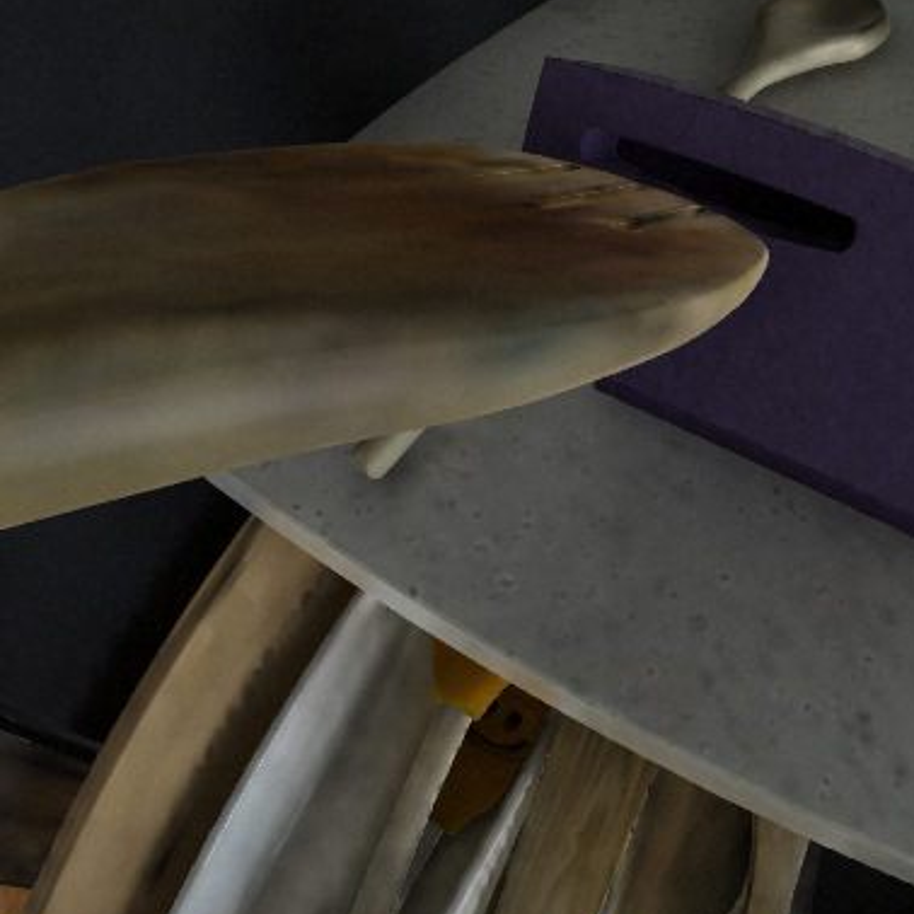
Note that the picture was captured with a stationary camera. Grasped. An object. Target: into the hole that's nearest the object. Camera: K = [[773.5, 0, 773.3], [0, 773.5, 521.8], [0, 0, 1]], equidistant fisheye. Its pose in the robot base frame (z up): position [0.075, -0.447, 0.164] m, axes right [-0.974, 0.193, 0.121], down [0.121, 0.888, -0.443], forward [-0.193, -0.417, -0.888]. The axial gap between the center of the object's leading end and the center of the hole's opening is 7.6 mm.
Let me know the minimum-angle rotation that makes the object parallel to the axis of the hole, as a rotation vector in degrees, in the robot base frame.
[0, 1, 0]
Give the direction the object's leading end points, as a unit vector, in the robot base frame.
[-0.50, -0.68, -0.54]
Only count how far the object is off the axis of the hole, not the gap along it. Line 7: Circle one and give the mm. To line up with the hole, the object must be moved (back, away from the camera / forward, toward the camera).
Forward, toward the camera, 6.4 mm
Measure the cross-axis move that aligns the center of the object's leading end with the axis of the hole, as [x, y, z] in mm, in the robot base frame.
[-5.5, 2.6, 2.0]
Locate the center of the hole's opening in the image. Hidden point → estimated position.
[707, 190]
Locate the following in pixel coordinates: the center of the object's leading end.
[647, 195]
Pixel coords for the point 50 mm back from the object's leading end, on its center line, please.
[412, 235]
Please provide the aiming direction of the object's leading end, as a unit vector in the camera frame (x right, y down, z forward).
[0.29, -0.43, 0.86]
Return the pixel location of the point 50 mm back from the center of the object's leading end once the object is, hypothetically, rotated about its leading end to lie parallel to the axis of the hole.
[408, 239]
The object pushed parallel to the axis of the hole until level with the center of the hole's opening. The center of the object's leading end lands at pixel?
[668, 192]
